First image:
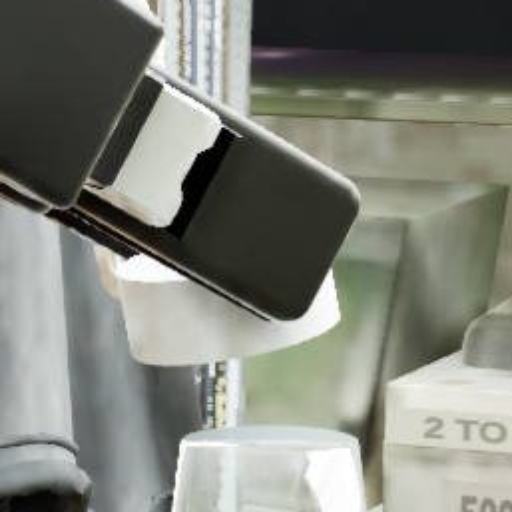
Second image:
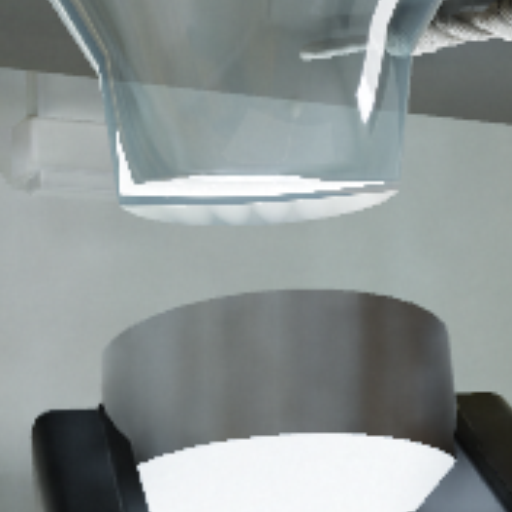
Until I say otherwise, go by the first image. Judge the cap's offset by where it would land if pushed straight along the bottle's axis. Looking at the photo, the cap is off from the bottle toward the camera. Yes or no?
Yes
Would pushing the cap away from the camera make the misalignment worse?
No
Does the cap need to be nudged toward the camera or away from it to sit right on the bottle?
Away from it
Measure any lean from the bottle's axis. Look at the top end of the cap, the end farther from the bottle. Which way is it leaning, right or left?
Left
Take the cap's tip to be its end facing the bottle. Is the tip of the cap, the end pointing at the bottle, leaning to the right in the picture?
Yes
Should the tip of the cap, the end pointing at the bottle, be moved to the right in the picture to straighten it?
No
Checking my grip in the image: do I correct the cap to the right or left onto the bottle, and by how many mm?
Right, 4.9 mm
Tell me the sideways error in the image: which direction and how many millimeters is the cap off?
Left, 4.9 mm
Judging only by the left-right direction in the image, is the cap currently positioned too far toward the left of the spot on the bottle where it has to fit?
Yes
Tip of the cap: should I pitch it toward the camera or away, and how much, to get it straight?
Toward, 4°
